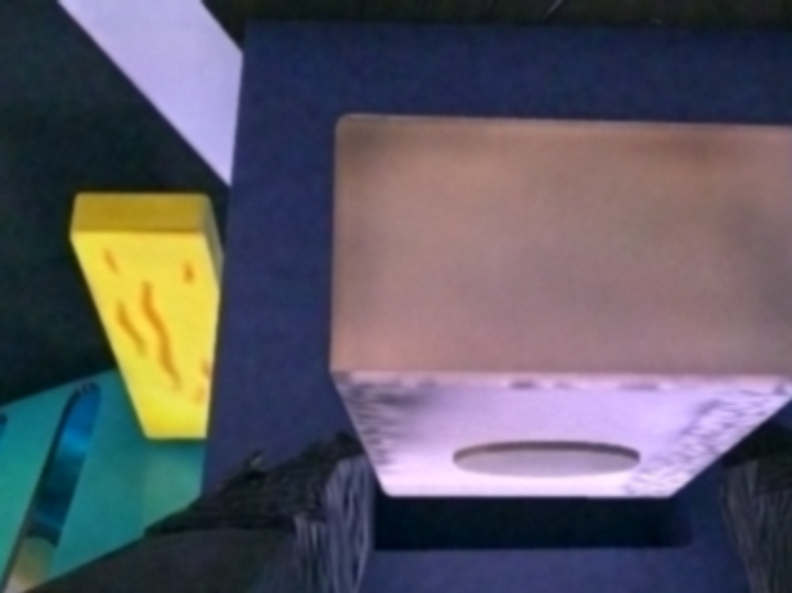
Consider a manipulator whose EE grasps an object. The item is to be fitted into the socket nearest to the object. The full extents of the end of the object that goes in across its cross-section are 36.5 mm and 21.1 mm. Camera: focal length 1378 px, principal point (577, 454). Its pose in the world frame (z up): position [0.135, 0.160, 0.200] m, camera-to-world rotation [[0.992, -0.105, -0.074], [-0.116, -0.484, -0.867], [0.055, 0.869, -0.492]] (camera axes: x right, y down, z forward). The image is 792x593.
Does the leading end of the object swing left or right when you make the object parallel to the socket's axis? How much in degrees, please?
right, 1.9 degrees
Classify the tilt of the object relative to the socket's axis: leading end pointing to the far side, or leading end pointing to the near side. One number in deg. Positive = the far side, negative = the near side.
21.1
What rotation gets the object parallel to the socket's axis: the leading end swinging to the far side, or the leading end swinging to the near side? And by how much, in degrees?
near side, 21.1 degrees
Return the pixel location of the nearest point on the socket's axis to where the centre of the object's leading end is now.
(528, 432)
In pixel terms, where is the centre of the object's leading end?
(529, 414)
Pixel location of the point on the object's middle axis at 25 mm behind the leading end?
(540, 373)
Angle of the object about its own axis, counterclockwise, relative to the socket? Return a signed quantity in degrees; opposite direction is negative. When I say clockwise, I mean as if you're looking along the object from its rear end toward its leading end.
-0.8
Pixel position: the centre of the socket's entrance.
(525, 457)
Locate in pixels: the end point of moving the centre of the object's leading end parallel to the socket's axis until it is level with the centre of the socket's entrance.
(527, 440)
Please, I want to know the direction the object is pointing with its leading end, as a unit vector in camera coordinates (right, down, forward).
[-0.08, 0.15, 0.99]
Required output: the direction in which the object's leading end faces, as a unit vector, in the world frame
[-0.17, -0.92, -0.36]
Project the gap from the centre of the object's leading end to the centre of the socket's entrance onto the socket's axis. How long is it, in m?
0.006 m
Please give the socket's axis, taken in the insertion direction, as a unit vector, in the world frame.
[-0.19, -0.98, 0.00]
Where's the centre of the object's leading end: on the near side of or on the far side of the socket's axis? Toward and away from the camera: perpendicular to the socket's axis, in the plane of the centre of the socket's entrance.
far side
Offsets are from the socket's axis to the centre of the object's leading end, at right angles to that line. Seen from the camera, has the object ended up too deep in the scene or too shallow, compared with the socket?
Too deep
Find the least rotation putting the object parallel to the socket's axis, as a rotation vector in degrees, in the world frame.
[-21, 4, 0]
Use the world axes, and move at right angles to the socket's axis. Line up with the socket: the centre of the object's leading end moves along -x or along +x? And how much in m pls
0.000 m
